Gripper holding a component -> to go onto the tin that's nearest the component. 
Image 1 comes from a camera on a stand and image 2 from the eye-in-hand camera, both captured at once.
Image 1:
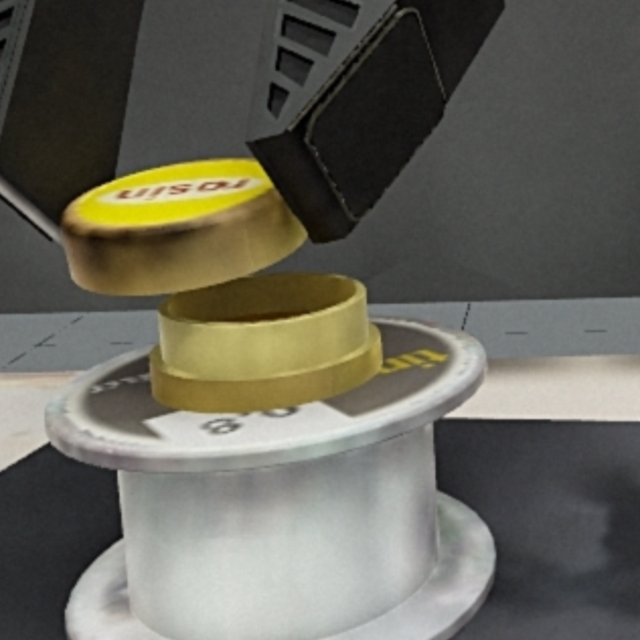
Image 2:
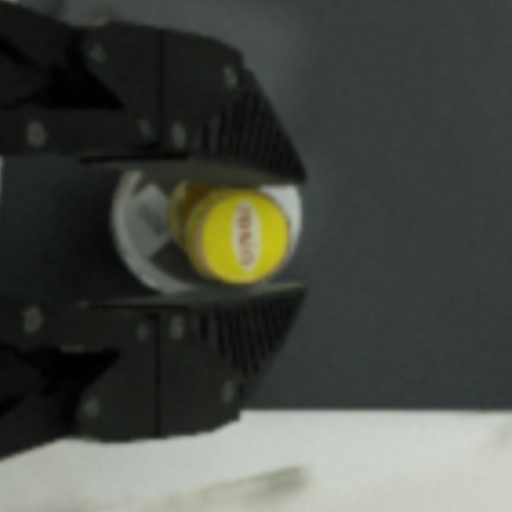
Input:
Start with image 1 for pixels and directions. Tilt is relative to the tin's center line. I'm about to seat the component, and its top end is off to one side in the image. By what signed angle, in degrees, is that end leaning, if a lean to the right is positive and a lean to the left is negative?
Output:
-6°
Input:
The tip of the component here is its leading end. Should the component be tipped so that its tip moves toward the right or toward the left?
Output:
Its tip should move toward the left.
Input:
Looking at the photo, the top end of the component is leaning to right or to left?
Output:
left
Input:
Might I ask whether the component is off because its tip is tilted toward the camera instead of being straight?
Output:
No
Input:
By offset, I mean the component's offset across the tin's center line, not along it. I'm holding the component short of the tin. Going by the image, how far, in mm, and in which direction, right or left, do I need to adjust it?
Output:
8.4 mm, right
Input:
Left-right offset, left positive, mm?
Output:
8.4 mm
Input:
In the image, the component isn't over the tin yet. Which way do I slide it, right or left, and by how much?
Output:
Right, 8.4 mm
